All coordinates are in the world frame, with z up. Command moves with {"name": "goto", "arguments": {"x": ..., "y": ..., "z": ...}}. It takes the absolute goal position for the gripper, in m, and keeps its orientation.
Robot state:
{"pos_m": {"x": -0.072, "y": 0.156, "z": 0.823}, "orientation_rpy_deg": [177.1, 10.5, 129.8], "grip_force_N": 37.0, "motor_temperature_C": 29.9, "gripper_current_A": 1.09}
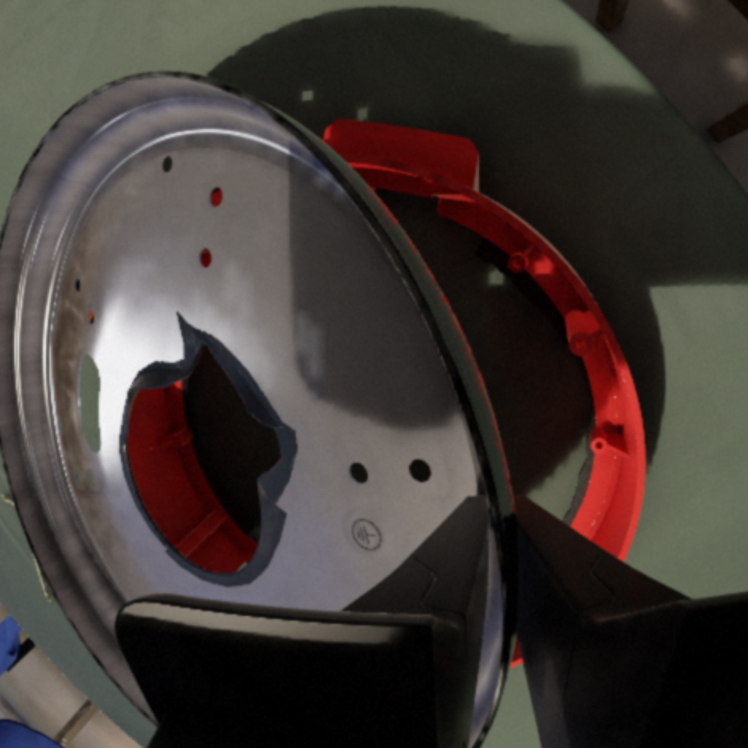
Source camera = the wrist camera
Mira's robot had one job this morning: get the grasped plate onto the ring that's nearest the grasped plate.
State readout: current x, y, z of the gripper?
{"x": -0.072, "y": 0.156, "z": 0.823}
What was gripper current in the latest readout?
1.09 A
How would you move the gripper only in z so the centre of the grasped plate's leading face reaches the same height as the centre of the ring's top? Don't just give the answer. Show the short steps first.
Now at {"x": -0.072, "y": 0.156, "z": 0.823}
Move by {"x": 0.000, "y": 0.000, "z": -0.033}
x: -0.072 + 0.000 = -0.072
y: 0.156 + 0.000 = 0.156
z: 0.823 - 0.033 = 0.790
So: {"name": "goto", "arguments": {"x": -0.072, "y": 0.156, "z": 0.790}}
